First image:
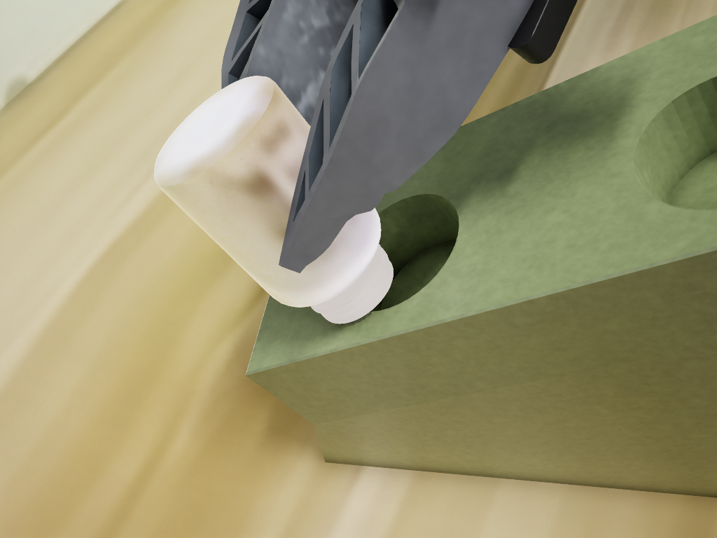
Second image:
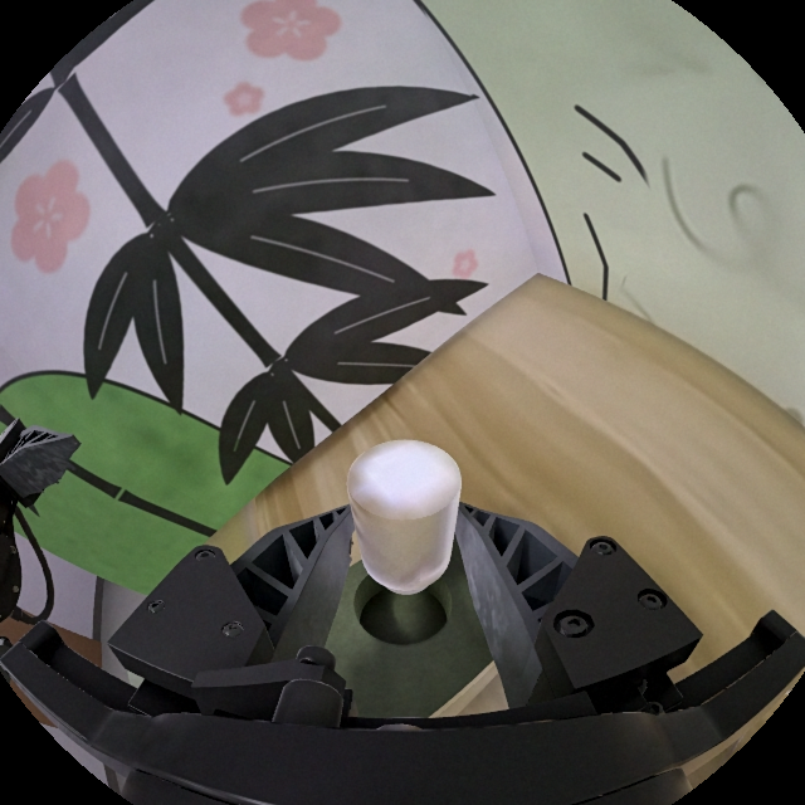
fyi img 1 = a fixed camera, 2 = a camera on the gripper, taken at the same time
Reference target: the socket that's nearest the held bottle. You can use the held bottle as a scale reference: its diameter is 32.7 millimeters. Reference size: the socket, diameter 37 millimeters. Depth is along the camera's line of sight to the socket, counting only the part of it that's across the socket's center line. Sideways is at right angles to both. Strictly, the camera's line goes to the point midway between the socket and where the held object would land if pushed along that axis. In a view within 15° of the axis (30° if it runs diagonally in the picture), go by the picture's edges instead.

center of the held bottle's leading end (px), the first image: (356, 288)
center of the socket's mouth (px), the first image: (395, 250)
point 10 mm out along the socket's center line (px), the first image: (372, 226)
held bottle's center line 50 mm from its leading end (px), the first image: (228, 146)
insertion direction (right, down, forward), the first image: [0.59, 0.57, 0.57]
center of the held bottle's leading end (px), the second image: (406, 570)
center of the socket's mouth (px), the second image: (402, 601)
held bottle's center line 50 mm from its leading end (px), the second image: (404, 487)
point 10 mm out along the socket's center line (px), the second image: (402, 588)
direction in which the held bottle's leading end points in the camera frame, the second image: [0.02, 0.85, 0.53]
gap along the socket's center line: 0.1 cm
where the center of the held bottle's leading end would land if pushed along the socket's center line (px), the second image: (406, 571)
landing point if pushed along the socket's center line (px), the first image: (358, 290)
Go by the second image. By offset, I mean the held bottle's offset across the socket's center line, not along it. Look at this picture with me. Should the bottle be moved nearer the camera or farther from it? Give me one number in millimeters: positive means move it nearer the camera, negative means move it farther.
+14 mm
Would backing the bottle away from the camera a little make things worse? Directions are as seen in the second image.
Yes
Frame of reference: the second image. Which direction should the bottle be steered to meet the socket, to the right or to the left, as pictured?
It should be steered to the left.
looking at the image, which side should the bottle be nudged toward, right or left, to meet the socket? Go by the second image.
left
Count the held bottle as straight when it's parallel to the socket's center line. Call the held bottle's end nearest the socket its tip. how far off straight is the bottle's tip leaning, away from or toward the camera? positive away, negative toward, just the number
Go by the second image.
+3°
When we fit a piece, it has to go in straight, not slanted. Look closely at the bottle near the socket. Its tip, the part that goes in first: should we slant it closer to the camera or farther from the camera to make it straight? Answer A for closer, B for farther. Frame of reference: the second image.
A
